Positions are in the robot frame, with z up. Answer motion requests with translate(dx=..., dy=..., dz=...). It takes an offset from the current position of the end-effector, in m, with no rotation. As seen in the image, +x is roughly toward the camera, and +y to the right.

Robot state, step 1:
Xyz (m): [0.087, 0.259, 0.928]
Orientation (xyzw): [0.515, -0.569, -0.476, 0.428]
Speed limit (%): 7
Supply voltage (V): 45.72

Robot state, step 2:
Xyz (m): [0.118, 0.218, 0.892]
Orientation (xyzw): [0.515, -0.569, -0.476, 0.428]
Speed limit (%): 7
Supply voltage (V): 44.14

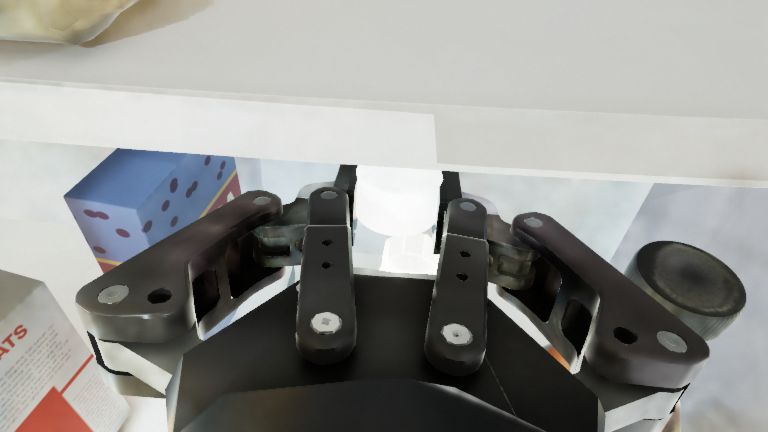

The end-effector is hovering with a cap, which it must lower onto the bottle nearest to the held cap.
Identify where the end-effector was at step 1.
[0.087, 0.259, 0.928]
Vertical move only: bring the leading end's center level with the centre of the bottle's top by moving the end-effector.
translate(dx=0.000, dy=0.000, dz=-0.024)
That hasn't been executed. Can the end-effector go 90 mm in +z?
translate(dx=0.000, dy=0.000, dz=0.090)
